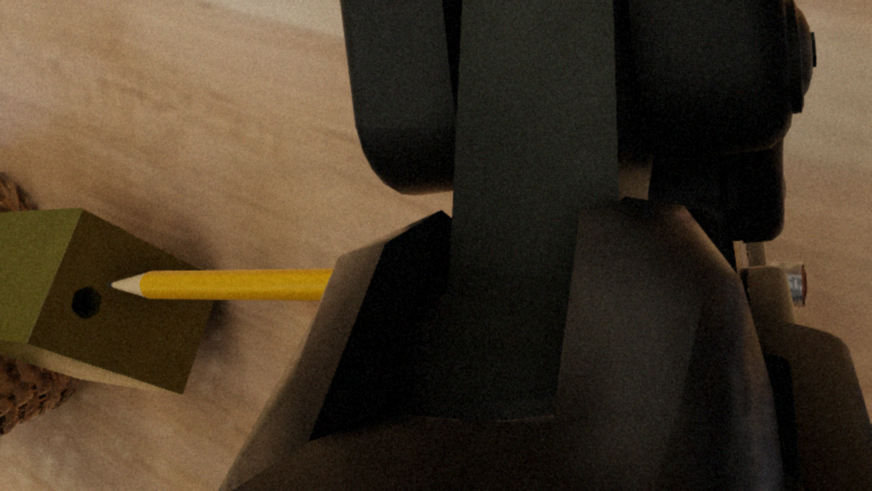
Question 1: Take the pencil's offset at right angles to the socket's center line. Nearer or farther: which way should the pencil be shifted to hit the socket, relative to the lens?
Nearer

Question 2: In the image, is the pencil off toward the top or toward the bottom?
Top

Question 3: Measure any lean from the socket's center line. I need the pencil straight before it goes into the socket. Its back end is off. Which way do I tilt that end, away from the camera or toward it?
Toward the camera.

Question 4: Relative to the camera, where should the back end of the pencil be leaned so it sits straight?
Toward the camera

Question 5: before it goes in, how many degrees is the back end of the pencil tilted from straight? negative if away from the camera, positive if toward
-3°
